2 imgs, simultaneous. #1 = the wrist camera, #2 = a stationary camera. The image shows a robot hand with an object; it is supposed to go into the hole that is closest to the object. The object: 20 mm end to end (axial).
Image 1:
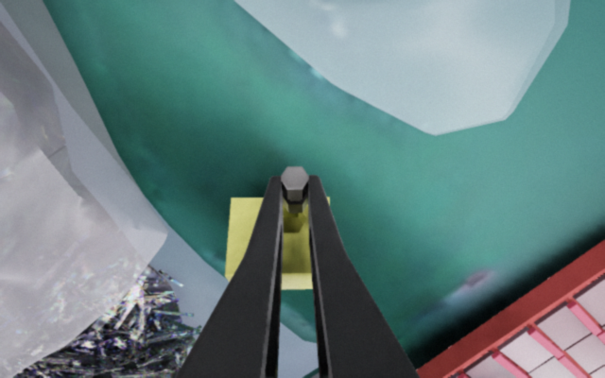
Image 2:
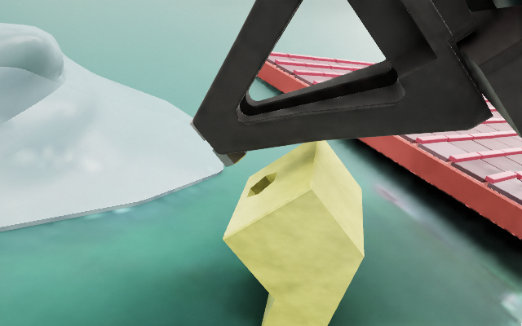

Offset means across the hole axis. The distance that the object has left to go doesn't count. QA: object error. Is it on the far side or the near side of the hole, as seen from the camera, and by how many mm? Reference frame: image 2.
Far side, 3 mm
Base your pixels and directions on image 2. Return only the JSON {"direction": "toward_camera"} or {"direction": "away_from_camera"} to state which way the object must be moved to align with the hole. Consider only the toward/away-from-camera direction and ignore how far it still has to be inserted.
{"direction": "toward_camera"}
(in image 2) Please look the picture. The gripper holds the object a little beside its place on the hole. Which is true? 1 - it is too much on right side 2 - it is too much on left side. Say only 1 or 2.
2
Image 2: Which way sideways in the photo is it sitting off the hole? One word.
left
